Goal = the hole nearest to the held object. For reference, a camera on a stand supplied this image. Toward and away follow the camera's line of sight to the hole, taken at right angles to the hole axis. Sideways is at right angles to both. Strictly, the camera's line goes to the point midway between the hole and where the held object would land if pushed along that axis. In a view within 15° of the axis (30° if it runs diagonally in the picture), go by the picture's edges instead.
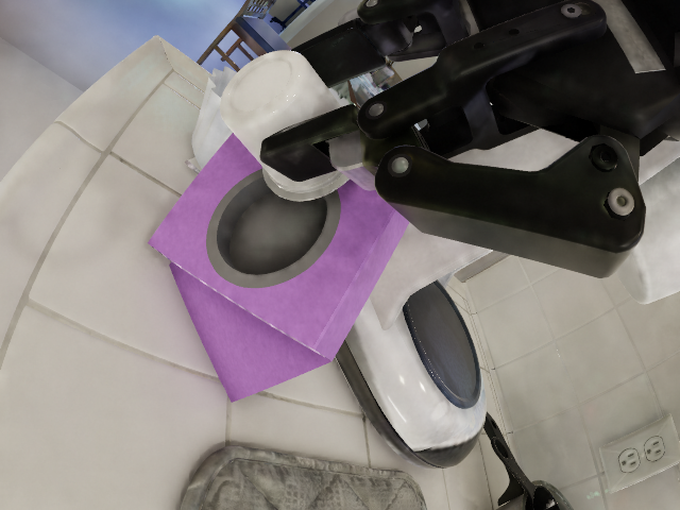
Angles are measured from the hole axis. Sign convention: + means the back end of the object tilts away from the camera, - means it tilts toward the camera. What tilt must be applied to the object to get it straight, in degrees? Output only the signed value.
+5
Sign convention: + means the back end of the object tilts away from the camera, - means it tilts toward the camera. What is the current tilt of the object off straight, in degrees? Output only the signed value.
-5
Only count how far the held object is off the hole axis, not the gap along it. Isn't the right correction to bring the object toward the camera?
Yes
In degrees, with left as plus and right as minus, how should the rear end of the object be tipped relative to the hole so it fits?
-10°
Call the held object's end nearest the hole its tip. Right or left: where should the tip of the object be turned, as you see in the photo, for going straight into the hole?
left
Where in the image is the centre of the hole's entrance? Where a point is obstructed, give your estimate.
(268, 219)
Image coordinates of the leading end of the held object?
(312, 150)
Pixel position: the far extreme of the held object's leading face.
(290, 119)
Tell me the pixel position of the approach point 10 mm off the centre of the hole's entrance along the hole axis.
(258, 205)
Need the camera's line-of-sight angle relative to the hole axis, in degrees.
42 degrees
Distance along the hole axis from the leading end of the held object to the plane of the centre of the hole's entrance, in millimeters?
6 mm
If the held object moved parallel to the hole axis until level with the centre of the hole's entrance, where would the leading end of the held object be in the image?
(316, 159)
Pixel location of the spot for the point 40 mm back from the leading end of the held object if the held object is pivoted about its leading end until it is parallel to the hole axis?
(279, 76)
